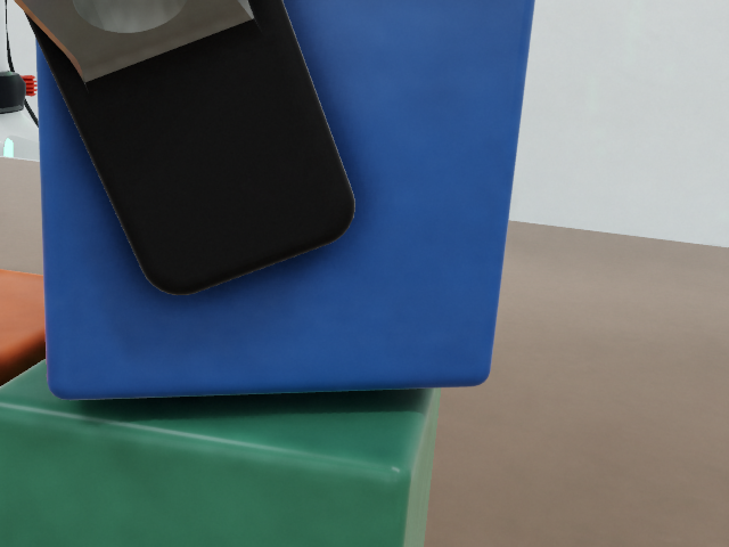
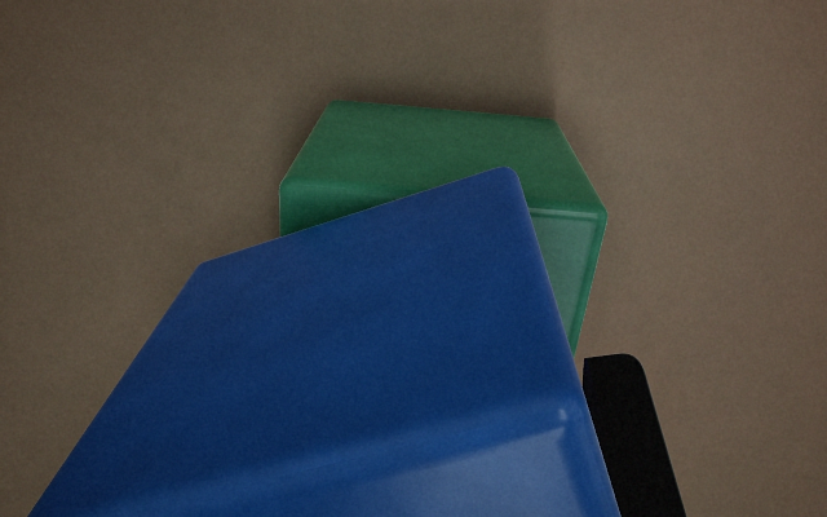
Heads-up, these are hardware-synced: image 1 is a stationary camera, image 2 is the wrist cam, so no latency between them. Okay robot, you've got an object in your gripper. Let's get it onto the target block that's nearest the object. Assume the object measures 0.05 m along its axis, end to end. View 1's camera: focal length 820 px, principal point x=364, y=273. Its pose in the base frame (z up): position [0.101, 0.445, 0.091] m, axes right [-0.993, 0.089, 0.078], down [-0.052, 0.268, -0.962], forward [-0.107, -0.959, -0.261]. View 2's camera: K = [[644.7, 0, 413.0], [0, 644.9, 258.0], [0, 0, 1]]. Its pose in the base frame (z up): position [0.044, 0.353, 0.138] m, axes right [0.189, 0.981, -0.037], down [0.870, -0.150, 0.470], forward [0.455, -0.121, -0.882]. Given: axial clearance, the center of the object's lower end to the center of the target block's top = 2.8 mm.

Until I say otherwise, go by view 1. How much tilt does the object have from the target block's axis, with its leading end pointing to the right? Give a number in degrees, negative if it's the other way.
0
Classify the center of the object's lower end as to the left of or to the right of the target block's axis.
right
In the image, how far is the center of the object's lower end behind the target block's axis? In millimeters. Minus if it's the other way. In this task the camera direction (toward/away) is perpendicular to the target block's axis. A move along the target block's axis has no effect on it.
3.9
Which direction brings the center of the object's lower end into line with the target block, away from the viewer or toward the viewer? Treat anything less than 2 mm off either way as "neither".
toward
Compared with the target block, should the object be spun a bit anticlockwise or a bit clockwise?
clockwise
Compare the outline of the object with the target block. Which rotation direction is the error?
Counterclockwise
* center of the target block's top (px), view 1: x=250, y=353
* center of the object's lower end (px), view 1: x=257, y=324
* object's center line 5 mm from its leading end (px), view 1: x=259, y=290
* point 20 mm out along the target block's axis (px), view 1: x=257, y=208
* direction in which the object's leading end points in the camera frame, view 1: [-0.07, 0.96, 0.26]
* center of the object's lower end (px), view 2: x=404, y=345
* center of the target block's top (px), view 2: x=429, y=335
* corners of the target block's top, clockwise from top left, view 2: x=276, y=182, x=612, y=210, x=552, y=458, x=282, y=435
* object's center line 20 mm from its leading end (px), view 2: x=397, y=434
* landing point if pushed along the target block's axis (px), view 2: x=405, y=335
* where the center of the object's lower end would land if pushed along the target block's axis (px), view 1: x=257, y=343
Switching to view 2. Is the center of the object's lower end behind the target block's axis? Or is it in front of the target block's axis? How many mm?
0.2 mm behind
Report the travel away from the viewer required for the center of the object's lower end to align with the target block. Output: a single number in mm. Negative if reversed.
-0.2
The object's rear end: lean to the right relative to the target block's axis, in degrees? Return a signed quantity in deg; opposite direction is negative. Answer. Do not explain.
0
